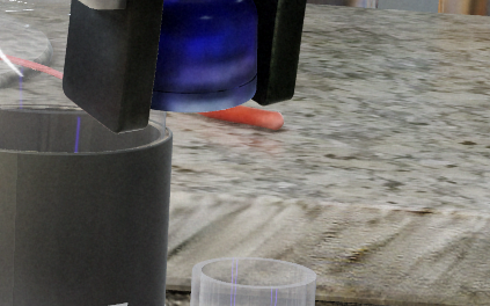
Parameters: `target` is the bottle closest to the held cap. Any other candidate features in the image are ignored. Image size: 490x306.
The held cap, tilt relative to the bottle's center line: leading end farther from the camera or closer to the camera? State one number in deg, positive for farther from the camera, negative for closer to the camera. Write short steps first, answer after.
Leading end at (180, 87)
10 mm back along its center line: (181, 40)
If it were straight, that would be at (182, 38)
The difference has a component of 1.2 px closer to the camera
At about 0.79 px/mm, that's 1.2 / 0.79 = 1.5 mm
Its back end leans asin(1.5 / 10) = 9° that way, so its leading end points farther from the camera
Answer: +9
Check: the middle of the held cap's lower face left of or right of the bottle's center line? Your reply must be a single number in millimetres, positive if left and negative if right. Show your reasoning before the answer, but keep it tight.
Leading end at (180, 87), bottle at (254, 272)
Gap along the axis ≈ 35.8 mm
Pushed straight on, it lands at (171, 260)
Its miss has a component of 83.4 px left
Scale that way ≈ 4.92 px/mm
Offset = 83.4 / 4.92 = 17.0 mm
Answer: +17.0
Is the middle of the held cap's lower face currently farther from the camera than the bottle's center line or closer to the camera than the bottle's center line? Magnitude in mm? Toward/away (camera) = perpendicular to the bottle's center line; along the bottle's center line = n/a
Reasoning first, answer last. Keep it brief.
Leading end at (180, 87), bottle at (254, 272)
Gap along the axis ≈ 35.8 mm
Pushed straight on, it lands at (171, 260)
Its miss has a component of 7.6 px farther from the camera
Scale that way ≈ 1.23 px/mm
Offset = 7.6 / 1.23 = 6.2 mm
Answer: Farther, 6.2 mm
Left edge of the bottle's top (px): (191, 268)
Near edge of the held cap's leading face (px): (177, 113)
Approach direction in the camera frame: [-0.07, 0.97, 0.23]
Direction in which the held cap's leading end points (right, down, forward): [-0.07, 0.93, 0.37]
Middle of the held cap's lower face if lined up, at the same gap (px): (264, 98)
